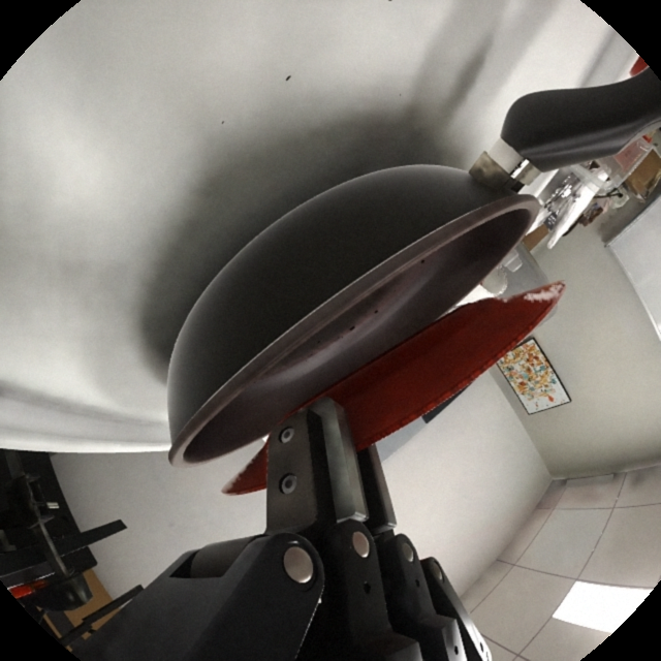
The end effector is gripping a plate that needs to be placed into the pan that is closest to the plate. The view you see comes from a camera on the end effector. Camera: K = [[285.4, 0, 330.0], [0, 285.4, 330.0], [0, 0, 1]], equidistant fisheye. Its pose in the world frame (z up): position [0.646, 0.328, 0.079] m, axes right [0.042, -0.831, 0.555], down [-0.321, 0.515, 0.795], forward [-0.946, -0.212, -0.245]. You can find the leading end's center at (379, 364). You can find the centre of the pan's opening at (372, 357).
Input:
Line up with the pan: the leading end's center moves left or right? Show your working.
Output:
Leading end at (379, 364), pan at (372, 357)
Gap along the axis ≈ 7.7 mm
Pushed straight in, it lands at (373, 355)
Its miss has a component of 2.2 px right
Scale that way ≈ 1.37 px/mm
Offset = 2.2 / 1.37 = 1.6 mm
Answer: left

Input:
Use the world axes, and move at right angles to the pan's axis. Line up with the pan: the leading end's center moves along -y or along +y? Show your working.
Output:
Move right ≈ -1.6 mm, along [0.29, -0.96, 0.00]
Move farther from the camera ≈ 15.1 mm, along [-0.96, -0.29, 0.00]
y: -1.6 × -0.96 + 15.1 × -0.29 = -2.8 mm
Answer: -y

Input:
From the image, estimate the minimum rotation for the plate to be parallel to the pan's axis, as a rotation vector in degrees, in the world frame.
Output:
[4, 1, 0]

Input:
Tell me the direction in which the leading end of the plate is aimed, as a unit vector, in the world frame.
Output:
[0.03, -0.07, -1.00]

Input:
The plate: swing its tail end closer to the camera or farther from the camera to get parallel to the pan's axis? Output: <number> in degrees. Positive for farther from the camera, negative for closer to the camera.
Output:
0

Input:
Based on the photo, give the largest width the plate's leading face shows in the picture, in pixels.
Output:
221

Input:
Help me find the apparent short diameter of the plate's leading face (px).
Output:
12

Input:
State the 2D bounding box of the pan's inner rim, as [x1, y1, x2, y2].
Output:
[181, 210, 532, 465]

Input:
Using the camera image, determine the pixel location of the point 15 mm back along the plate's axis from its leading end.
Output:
(390, 382)

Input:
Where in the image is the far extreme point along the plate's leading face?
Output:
(381, 367)

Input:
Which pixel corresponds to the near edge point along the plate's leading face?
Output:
(375, 357)

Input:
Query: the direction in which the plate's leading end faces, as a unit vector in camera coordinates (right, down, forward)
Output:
[-0.50, -0.84, 0.23]

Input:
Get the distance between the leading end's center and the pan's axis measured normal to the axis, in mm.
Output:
15.2
